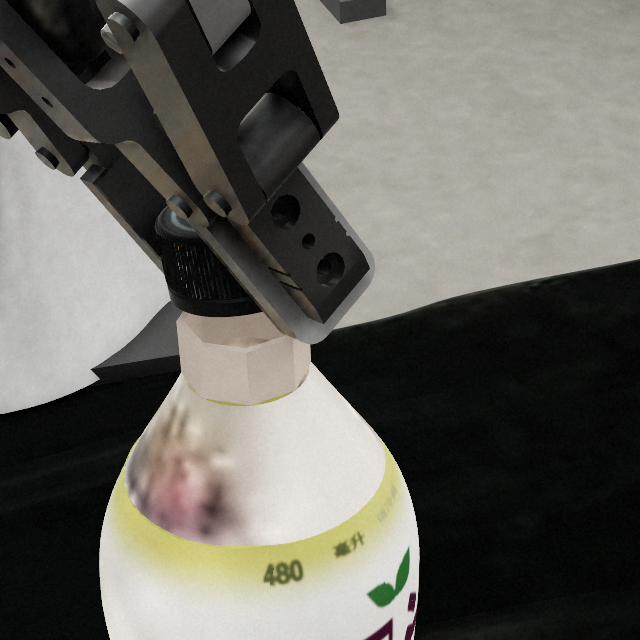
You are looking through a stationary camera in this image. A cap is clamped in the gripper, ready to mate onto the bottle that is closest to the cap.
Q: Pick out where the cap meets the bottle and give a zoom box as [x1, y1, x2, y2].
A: [130, 210, 380, 460]
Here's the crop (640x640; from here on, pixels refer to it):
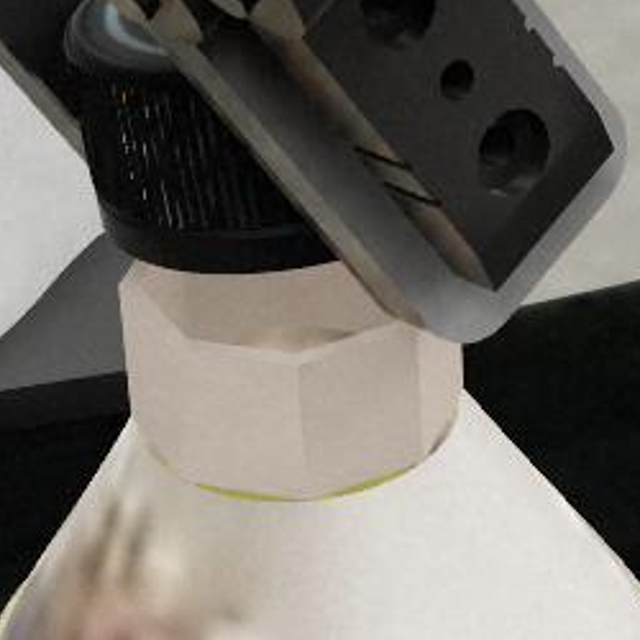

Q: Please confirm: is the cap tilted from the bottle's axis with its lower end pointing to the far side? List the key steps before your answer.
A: If it were straight, the cap would be seen about 58° from end-on
It's seen about 66° from end-on
Its upper end leans 66 - 58 = 8° to the far side, so its lower end points to the near side
=> no

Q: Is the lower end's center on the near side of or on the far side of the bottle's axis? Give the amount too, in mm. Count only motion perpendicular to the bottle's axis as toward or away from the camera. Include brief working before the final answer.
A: Lower end at (304, 181), bottle at (287, 270)
Gap along the axis ≈ 6.3 mm
Pushed straight on, it lands at (309, 250)
Its miss has a component of 18.8 px to the far side
Scale that way ≈ 7.06 px/mm
Offset = 18.8 / 7.06 = 2.7 mm
=> far side, 2.7 mm

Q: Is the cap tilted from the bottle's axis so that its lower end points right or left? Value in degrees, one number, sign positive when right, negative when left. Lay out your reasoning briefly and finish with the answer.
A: Lower end at (304, 181)
10 mm back along its center line: (279, 63)
If it were straight, that would be at (295, 69)
The difference has a component of 15.5 px left
At about 13.23 px/mm, that's 15.5 / 13.23 = 1.2 mm
Its upper end leans asin(1.2 / 10) = 7° that way, so its lower end points right
=> 7
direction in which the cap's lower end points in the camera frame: [0.17, 0.89, 0.43]
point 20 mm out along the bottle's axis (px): (269, 46)
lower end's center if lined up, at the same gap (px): (281, 202)
